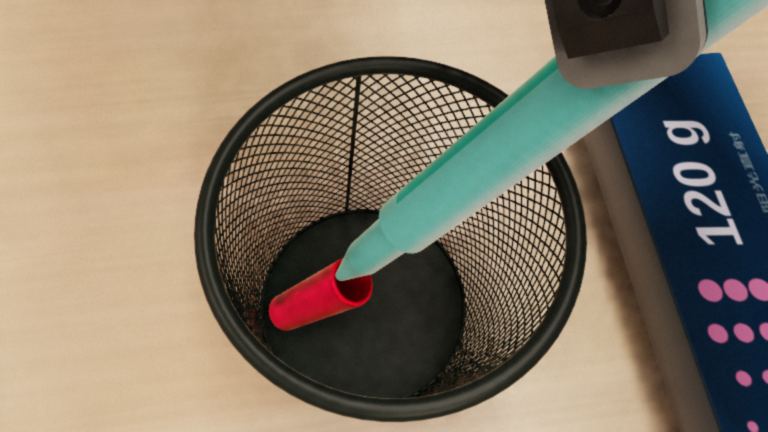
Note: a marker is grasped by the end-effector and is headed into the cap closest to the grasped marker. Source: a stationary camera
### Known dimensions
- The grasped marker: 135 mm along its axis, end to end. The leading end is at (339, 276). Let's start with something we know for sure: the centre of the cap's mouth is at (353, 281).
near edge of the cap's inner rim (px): (337, 288)
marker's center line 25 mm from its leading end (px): (382, 242)
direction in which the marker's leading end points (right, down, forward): [-0.54, 0.45, 0.71]
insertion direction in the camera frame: [-0.63, 0.35, 0.70]
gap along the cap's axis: 3.5 mm
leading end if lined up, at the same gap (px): (359, 278)
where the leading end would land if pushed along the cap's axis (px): (332, 279)
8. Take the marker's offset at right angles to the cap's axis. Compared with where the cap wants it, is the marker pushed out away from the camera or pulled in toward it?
Pulled in
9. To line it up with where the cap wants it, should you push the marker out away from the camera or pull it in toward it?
Push out
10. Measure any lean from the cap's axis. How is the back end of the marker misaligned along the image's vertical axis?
Tilted up
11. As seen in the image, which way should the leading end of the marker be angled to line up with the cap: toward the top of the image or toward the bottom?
top
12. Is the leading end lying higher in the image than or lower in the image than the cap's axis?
higher
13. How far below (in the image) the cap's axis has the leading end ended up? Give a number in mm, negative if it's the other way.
-3.1
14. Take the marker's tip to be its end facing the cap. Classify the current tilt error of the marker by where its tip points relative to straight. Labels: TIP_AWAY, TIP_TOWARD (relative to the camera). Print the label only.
TIP_AWAY
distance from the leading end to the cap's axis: 8.0 mm
